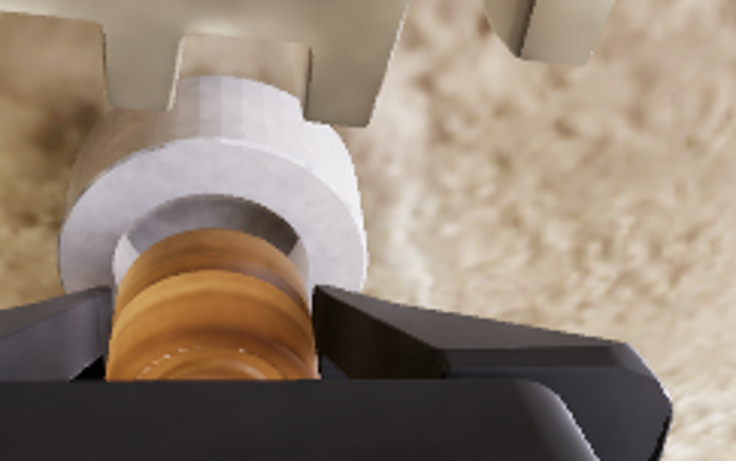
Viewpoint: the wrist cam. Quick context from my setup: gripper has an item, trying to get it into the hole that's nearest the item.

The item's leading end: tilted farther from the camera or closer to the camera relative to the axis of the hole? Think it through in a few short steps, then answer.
If it were straight, the item would be seen about 43° from end-on
It's seen about 38° from end-on
Its tail end leans 43 - 38 = 5° closer to the camera, so its leading end points farther from the camera
Answer: Farther
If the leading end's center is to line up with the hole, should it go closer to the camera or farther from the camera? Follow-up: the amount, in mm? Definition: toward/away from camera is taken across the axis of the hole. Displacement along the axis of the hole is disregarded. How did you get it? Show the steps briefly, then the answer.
Leading end at [212, 304], hole at [211, 273]
Gap along the axis ≈ 5.9 mm
Pushed straight in, it lands at [212, 281]
Its miss has a component of 8.3 px farther from the camera
Scale that way ≈ 4.2 px/mm
Offset = 8.3 / 4.2 = 2.0 mm
Answer: 2.0 mm closer
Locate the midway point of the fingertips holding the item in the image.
[212, 322]
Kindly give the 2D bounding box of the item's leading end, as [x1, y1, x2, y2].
[117, 224, 306, 373]
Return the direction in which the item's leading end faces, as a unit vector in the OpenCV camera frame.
[0.00, -0.66, 0.76]
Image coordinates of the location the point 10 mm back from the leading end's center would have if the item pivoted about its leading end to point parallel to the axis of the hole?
[211, 345]
